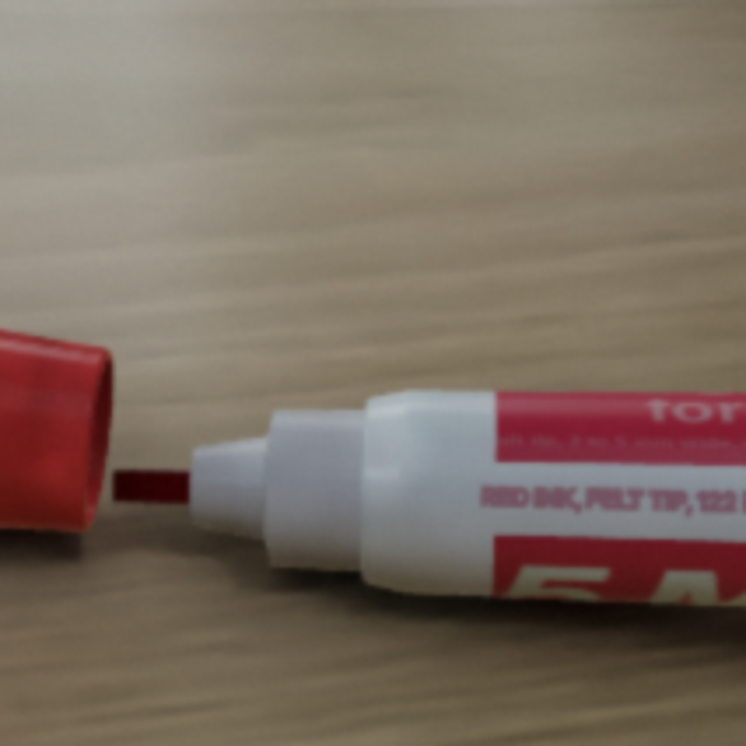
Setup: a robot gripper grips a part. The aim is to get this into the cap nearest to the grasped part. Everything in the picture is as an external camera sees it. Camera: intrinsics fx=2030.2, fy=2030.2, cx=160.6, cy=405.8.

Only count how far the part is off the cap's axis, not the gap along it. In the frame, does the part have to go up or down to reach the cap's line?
It has to go up in the frame.
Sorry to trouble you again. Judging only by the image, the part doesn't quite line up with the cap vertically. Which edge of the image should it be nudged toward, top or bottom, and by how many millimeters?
Top, 3.5 mm
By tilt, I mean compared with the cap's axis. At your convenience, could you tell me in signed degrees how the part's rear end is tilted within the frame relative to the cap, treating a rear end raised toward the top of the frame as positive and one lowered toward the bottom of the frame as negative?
+5°
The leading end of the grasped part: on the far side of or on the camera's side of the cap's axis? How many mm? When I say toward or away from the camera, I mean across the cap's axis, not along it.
Hard to tell from this view: probably between 8.0 mm to the camera's side and 3.0 mm to the far side. A closer look or another angle would help.
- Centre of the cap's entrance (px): (98, 440)
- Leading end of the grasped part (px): (115, 485)
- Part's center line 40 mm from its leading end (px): (610, 496)
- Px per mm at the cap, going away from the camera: 1.4
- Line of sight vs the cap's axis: 83°
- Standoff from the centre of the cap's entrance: 1.8 mm
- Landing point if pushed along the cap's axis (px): (94, 482)
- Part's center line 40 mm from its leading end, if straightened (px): (604, 542)
